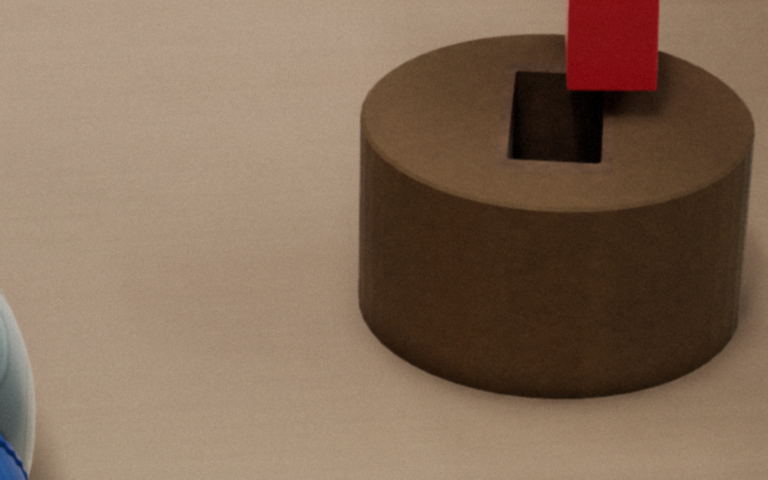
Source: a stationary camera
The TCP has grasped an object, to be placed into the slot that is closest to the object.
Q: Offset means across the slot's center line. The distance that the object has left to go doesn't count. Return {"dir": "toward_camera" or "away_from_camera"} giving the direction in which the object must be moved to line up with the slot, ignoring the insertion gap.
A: {"dir": "toward_camera"}
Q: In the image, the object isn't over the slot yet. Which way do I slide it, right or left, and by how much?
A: Left, 10 mm
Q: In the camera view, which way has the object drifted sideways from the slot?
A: To the right
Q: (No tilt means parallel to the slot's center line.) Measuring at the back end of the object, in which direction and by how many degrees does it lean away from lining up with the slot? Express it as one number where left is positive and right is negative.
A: +2°
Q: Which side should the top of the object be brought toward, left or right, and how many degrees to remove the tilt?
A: Right, 2°
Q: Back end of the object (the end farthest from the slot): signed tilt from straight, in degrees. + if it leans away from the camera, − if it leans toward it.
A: 8°
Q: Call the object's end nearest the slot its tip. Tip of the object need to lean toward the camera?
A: No
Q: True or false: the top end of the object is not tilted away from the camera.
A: False
